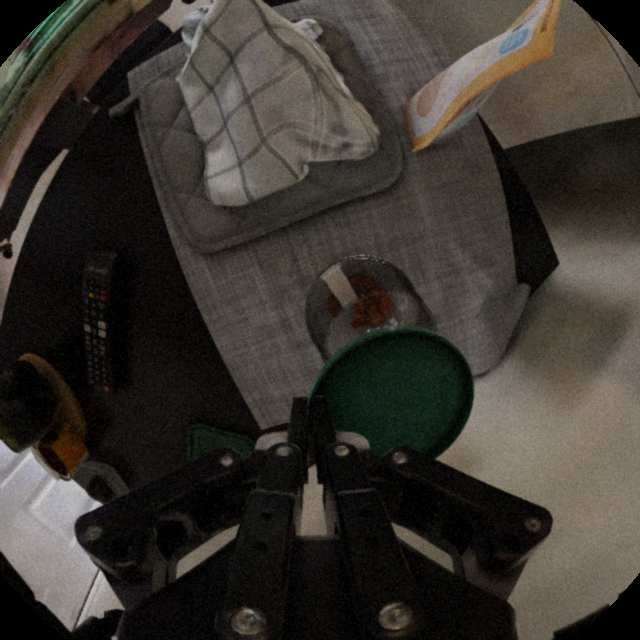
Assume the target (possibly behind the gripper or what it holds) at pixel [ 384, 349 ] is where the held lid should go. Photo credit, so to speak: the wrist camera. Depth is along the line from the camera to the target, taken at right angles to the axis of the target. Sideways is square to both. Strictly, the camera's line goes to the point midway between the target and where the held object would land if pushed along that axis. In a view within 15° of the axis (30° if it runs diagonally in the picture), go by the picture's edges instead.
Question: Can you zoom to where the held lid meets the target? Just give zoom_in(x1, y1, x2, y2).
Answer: zoom_in(280, 220, 570, 510)
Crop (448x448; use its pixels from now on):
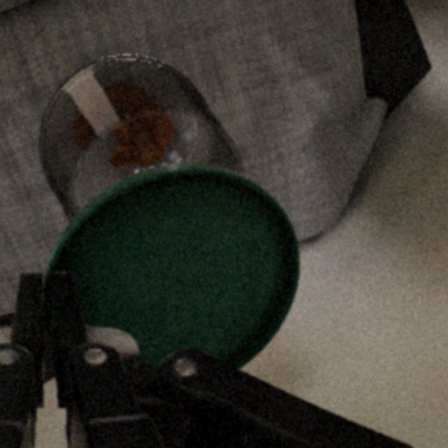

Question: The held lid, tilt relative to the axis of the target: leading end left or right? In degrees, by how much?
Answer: 2° left

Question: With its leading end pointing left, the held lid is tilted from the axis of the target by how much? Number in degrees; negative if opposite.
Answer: 2

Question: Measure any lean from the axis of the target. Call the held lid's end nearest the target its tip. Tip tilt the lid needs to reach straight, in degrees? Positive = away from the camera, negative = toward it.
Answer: -4°

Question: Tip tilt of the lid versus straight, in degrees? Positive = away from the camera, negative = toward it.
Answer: +4°

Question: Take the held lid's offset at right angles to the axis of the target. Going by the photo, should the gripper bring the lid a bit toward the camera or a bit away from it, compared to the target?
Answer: A bit toward the camera, 17 mm.

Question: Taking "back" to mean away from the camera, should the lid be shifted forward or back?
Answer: forward
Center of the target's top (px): x=161, y=200
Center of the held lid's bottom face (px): x=175, y=288
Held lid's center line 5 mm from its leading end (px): x=179, y=296
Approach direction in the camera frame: [-0.03, -0.31, 0.95]
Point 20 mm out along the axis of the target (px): x=175, y=225
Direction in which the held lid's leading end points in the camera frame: [-0.03, -0.24, 0.97]
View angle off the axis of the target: 29°
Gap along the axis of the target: 29 mm
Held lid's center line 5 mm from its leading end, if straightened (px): x=179, y=297
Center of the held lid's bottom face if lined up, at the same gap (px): x=183, y=238
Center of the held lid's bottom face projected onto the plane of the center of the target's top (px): x=156, y=245
